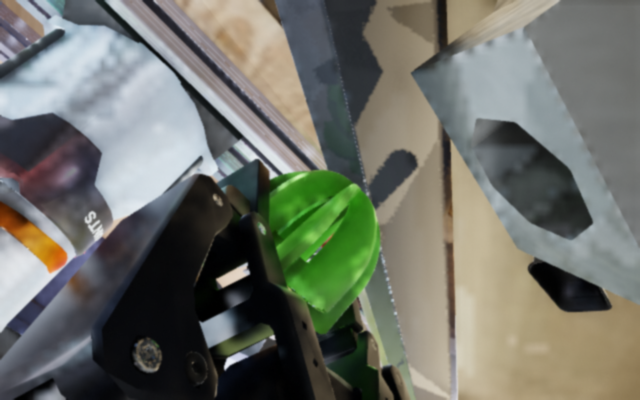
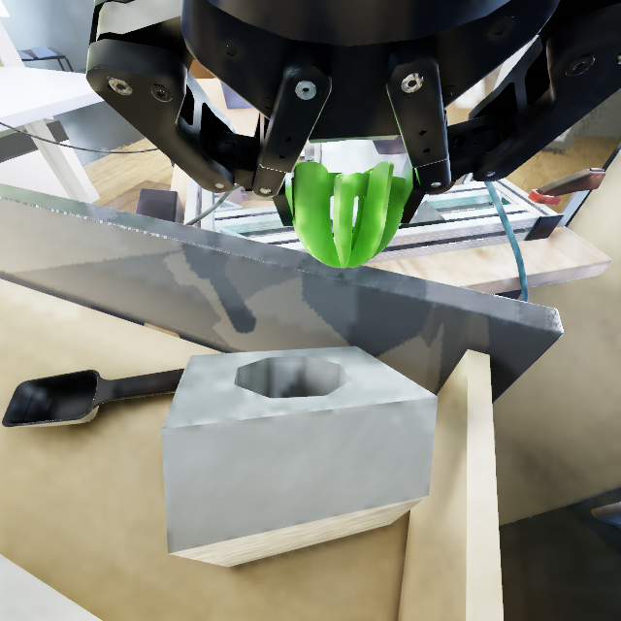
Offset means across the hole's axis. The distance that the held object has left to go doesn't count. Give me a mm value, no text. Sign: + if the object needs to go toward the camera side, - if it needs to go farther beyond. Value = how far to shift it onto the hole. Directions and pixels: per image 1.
3.5
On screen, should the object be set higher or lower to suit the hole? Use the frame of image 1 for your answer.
lower
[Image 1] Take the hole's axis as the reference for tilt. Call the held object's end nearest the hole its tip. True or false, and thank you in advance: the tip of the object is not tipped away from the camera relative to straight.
False
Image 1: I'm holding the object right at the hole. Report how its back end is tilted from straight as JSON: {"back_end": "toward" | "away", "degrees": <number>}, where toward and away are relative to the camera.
{"back_end": "toward", "degrees": 11}
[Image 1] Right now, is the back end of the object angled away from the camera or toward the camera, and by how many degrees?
Toward the camera, 11 degrees
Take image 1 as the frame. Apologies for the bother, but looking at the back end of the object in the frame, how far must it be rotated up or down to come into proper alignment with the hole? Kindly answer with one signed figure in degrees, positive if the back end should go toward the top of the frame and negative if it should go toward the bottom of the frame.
+9°
